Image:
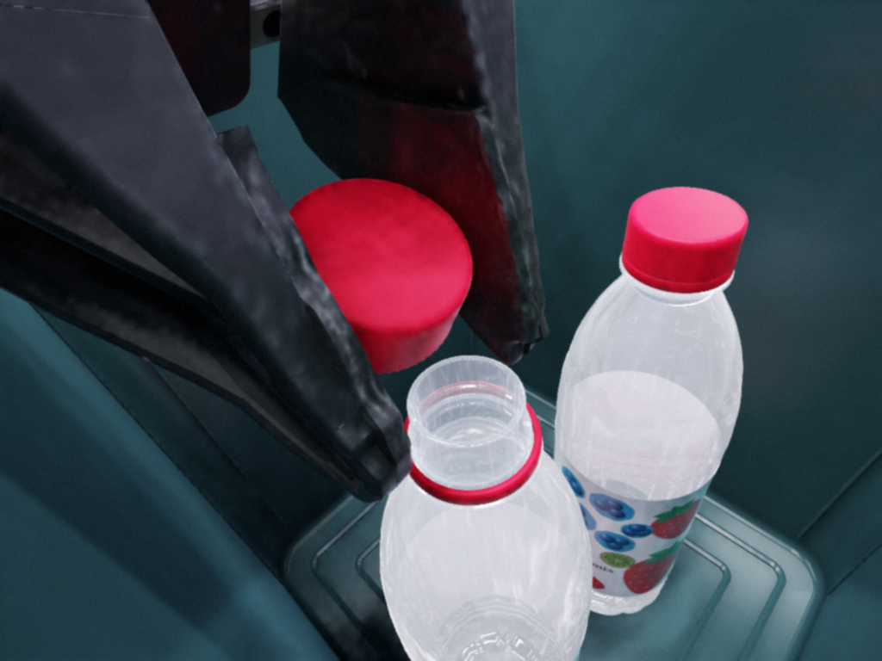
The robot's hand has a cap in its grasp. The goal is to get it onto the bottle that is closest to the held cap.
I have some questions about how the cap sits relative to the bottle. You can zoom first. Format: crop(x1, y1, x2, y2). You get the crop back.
crop(210, 160, 590, 540)
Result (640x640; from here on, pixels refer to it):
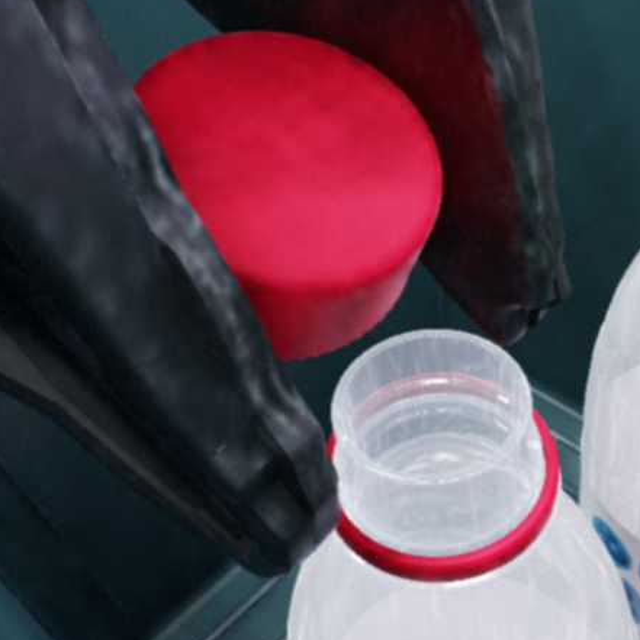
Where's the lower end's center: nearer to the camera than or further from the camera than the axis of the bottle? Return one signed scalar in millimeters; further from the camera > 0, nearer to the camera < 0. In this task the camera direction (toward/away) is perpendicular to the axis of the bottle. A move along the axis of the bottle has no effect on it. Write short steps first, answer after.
Lower end at [267, 225], bottle at [430, 399]
Gap along the axis ≈ 26.6 mm
Pushed straight on, it lands at [309, 390]
Its miss has a component of 31.8 px further from the camera
Scale that way ≈ 6.12 px/mm
Offset = 31.8 / 6.12 = 5.2 mm
So: 5.2
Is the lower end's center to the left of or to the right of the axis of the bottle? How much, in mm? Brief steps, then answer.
Lower end at [267, 225], bottle at [430, 399]
Gap along the axis ≈ 26.6 mm
Pushed straight on, it lands at [309, 390]
Its miss has a component of 117.2 px to the left
Scale that way ≈ 8.05 px/mm
Offset = 117.2 / 8.05 = 14.6 mm
So: 14.6 mm left
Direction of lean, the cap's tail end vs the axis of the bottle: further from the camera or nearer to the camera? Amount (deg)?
20° nearer
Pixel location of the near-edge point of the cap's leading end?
[269, 361]
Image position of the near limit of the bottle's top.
[451, 483]
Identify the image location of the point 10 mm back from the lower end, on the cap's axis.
[281, 167]
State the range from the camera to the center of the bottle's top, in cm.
10.8 cm
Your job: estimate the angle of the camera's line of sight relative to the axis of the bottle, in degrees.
40
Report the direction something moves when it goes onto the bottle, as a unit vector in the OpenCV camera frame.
[0.10, 0.73, 0.67]
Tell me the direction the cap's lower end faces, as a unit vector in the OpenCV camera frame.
[-0.25, 0.50, 0.83]
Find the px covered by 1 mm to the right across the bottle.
8.1
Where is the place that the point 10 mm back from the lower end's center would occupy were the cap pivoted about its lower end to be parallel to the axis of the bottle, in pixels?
[247, 146]
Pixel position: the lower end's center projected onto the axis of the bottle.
[411, 231]
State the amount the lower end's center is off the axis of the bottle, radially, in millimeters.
15.4
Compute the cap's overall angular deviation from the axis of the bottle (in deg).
26
